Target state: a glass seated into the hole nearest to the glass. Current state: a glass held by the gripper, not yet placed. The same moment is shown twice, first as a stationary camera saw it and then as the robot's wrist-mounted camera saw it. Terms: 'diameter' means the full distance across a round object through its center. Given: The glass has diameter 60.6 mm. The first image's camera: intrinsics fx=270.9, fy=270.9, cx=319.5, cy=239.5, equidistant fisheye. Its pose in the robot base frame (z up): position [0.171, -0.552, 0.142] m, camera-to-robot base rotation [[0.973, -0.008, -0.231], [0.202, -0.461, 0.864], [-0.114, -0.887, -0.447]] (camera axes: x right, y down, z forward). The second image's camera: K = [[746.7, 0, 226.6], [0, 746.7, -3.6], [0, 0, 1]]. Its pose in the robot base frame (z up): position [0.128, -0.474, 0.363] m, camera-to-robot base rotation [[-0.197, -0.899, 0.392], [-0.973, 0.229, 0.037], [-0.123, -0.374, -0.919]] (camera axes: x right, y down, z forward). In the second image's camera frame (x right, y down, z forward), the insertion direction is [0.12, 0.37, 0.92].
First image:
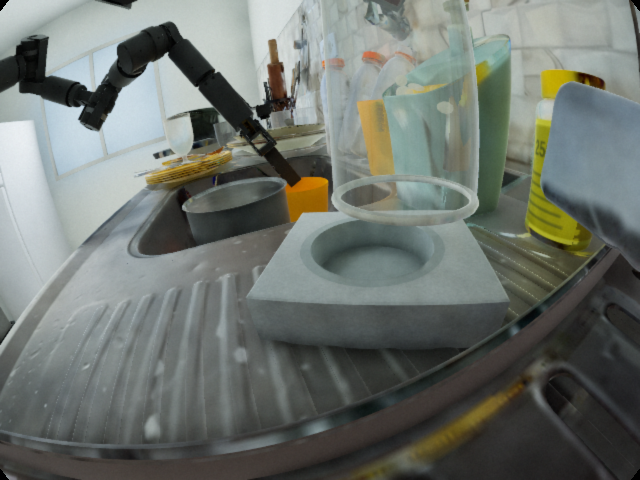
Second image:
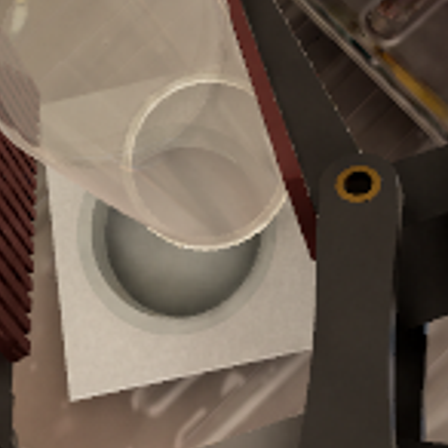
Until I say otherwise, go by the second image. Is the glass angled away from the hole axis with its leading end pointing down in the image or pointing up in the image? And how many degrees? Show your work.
Leading end at (207, 157)
50 mm back along its center line: (178, 125)
If it were straight, that would be at (181, 126)
The difference has a component of 1.7 px up in the image
At about 3.48 px/mm, that's 1.7 / 3.48 = 0.5 mm
Its rear end leans asin(0.5 / 50) = 1° that way, so its leading end points down in the image
Final answer: Down, 1°
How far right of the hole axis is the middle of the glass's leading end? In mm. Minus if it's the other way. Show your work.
Leading end at (207, 157), hole at (175, 224)
Gap along the axis ≈ 31.3 mm
Pushed straight in, it lands at (219, 172)
Its miss has a component of 43.3 px right
Scale that way ≈ 2.59 px/mm
Offset = 43.3 / 2.59 = 16.7 mm
Final answer: +16.7
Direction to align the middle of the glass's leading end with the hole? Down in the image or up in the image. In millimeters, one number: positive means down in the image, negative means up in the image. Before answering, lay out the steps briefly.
Leading end at (207, 157), hole at (175, 224)
Gap along the axis ≈ 31.3 mm
Pushed straight in, it lands at (219, 172)
Its miss has a component of 51.3 px up in the image
Scale that way ≈ 2.7 px/mm
Offset = 51.3 / 2.7 = 19.0 mm
Final answer: +19.0
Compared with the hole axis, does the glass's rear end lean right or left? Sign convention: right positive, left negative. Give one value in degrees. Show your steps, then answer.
Leading end at (207, 157)
50 mm back along its center line: (178, 125)
If it were straight, that would be at (181, 126)
The difference has a component of 3.6 px left
At about 3.46 px/mm, that's 3.6 / 3.46 = 1.0 mm
Its rear end leans asin(1.0 / 50) = 1° that way, so its leading end points right
Final answer: -1
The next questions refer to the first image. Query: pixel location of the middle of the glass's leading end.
(405, 198)
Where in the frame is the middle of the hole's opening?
(372, 243)
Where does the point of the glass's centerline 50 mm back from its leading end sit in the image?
(400, 74)
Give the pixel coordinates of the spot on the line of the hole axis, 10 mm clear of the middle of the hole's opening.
(371, 225)
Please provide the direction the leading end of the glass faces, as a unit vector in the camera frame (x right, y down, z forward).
[0.10, 0.90, 0.43]
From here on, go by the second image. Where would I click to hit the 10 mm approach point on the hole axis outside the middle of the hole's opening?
(170, 221)
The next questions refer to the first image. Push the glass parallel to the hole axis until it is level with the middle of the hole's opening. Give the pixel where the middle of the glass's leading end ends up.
(403, 263)
